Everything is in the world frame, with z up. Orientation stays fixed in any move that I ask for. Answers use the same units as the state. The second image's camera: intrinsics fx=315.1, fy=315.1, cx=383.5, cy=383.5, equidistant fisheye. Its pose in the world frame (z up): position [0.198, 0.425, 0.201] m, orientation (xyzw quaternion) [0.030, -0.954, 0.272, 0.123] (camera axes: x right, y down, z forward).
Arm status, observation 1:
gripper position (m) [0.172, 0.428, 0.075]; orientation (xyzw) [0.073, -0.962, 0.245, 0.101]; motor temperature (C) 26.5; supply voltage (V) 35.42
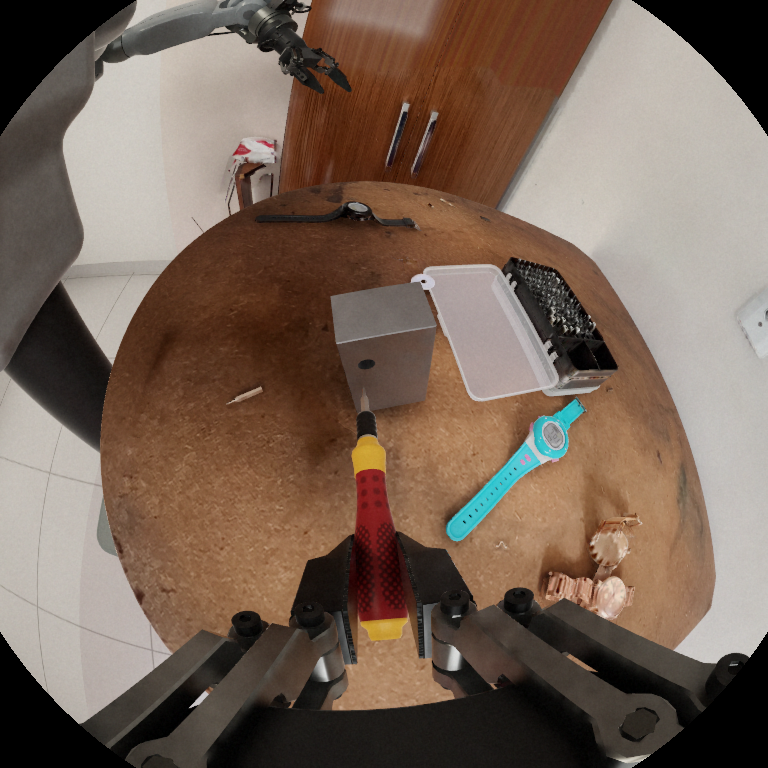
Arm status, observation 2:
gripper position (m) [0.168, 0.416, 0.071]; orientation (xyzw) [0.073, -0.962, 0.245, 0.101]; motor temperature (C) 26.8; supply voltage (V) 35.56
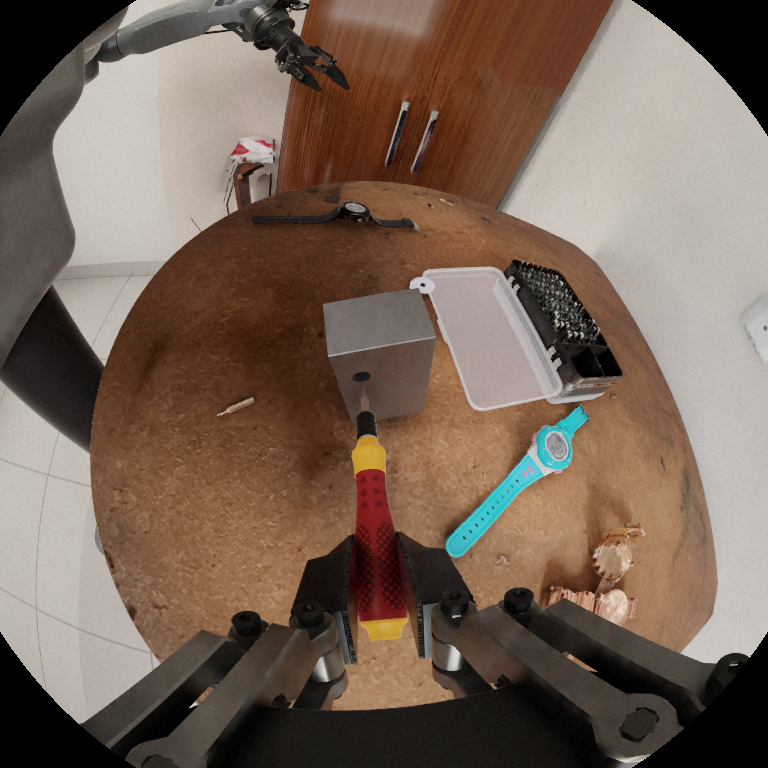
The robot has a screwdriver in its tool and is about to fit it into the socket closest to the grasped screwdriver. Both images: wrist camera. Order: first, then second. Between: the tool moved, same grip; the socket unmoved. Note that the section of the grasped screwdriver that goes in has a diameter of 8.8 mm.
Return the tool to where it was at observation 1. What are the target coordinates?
[0.172, 0.428, 0.075]
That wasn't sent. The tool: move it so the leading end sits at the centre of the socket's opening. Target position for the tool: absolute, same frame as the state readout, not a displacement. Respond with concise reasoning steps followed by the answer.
Now at [0.168, 0.416, 0.071]
Move by [0.003, -0.001, 0.008]
x: 0.168 + 0.003 = 0.171
y: 0.416 - 0.001 = 0.415
z: 0.071 + 0.008 = 0.079
So: [0.171, 0.415, 0.079]
